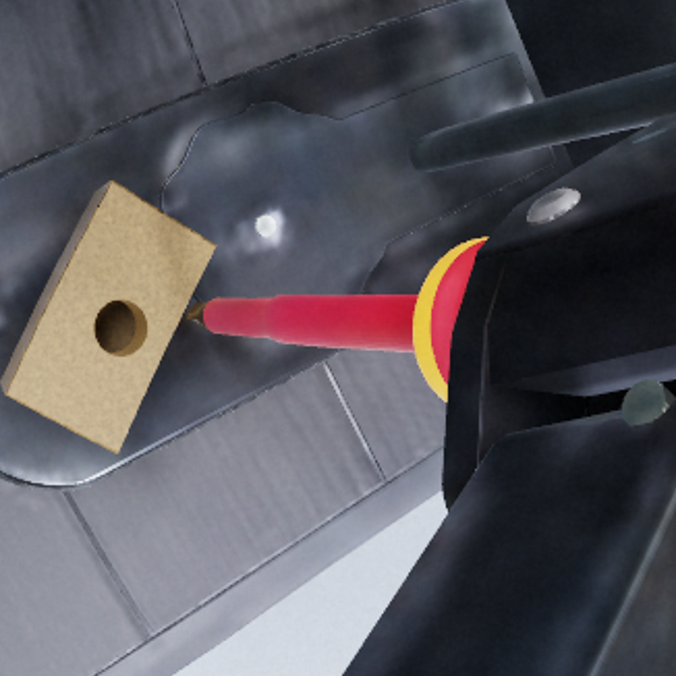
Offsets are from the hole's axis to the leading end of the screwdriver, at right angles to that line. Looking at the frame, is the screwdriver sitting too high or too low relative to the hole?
Too high
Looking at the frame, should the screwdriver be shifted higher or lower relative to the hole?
Lower
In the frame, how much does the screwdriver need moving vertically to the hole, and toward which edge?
3.5 mm, toward the bottom edge
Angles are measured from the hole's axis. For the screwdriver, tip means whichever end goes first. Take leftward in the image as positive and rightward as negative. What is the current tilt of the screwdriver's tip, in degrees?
10°
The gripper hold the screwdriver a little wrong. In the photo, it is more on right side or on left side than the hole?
Right side
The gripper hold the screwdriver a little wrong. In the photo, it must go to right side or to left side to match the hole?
Left side
